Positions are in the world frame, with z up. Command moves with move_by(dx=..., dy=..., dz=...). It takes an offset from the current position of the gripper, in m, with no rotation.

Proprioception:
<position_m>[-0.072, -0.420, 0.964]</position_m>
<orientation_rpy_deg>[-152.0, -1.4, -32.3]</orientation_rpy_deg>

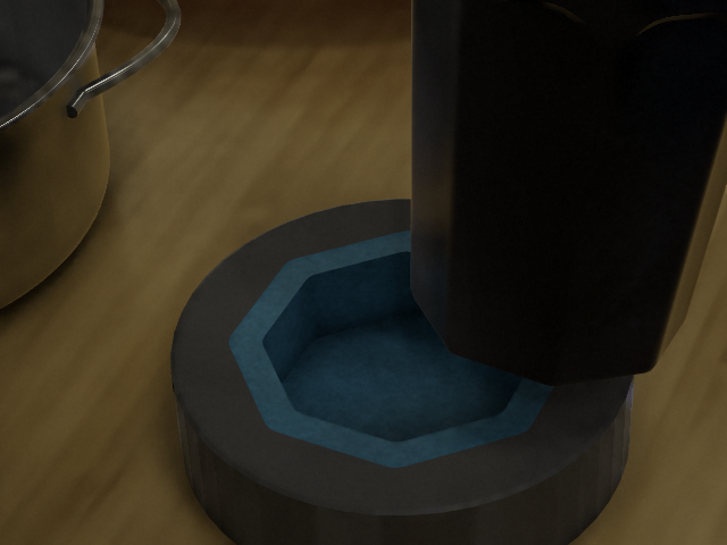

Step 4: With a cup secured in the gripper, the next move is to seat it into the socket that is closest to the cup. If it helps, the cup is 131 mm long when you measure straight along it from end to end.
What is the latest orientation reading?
[-152.0, -1.4, -32.3]
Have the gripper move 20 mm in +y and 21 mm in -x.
move_by(dx=-0.021, dy=0.020, dz=0.000)
